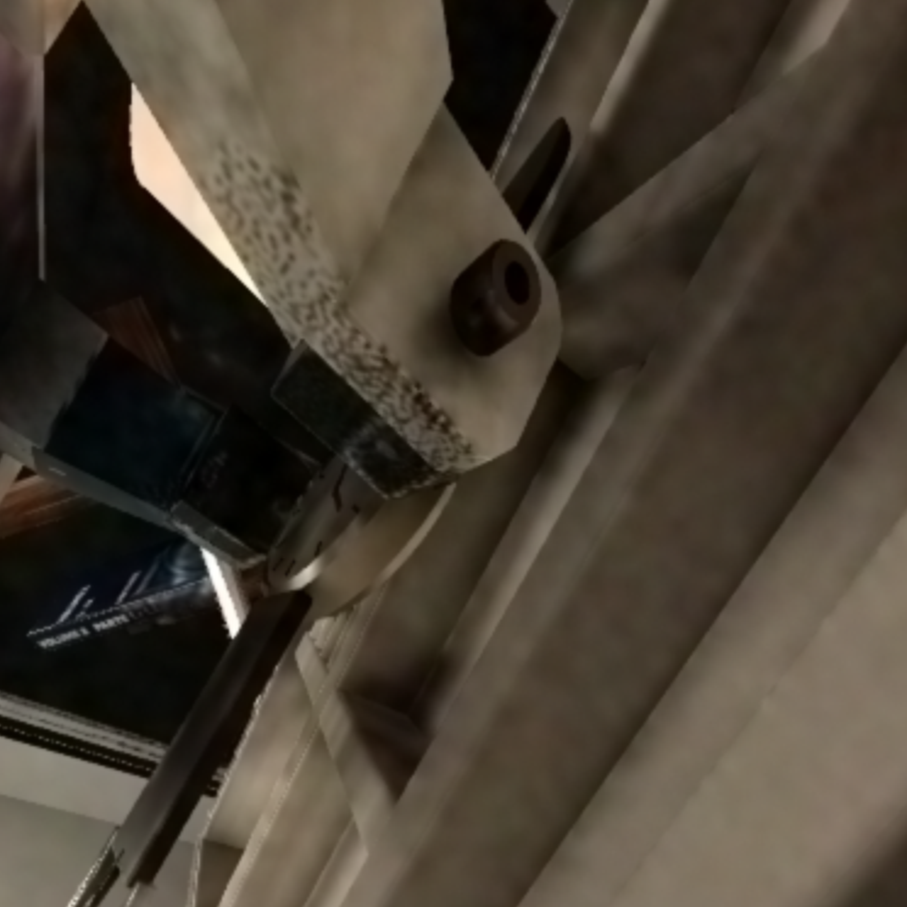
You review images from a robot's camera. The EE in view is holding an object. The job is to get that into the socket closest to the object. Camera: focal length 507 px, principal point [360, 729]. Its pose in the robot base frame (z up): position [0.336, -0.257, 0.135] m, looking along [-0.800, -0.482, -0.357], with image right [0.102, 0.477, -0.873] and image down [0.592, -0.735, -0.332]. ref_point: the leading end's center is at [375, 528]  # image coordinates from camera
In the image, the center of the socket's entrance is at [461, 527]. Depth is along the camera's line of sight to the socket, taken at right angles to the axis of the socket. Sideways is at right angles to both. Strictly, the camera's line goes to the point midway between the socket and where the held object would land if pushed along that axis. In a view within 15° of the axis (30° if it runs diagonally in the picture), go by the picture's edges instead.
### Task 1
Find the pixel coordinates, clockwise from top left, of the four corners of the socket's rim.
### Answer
[512, 318], [761, 150], [394, 805], [334, 687]
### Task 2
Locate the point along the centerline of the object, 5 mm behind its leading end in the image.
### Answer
[350, 504]
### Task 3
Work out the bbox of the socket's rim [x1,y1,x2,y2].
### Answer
[334, 150, 761, 805]
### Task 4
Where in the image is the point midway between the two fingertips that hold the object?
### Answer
[355, 494]
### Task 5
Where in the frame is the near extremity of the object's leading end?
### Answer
[412, 559]
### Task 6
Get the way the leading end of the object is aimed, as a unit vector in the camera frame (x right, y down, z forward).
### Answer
[0.72, 0.47, 0.51]
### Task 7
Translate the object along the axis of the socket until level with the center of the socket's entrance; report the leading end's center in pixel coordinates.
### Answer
[436, 562]
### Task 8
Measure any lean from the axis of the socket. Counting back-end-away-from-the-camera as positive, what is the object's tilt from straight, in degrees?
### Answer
-5 degrees
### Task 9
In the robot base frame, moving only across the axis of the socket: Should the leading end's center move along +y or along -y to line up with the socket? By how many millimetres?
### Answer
+y, 6 mm
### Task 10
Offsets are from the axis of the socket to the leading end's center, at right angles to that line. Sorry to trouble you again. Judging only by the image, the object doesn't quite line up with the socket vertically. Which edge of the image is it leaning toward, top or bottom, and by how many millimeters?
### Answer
Bottom, 6 mm
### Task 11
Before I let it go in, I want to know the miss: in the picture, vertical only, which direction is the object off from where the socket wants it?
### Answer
Down
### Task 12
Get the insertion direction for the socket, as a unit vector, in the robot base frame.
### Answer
[0.00, 0.00, -1.00]
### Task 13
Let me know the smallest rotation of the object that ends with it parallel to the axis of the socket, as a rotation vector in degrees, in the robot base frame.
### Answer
[15, -3, 0]
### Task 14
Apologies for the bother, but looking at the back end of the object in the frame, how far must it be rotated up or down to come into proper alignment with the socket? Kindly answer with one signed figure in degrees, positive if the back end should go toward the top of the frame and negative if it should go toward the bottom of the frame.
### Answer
-14°
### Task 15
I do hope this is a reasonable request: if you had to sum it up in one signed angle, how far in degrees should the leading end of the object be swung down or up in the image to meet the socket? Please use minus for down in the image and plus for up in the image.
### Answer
+14°
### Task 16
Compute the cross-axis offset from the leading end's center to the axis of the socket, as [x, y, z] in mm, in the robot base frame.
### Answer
[1.2, 6.0, 0.0]
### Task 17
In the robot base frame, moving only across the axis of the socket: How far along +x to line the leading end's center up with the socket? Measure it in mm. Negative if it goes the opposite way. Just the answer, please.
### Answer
1
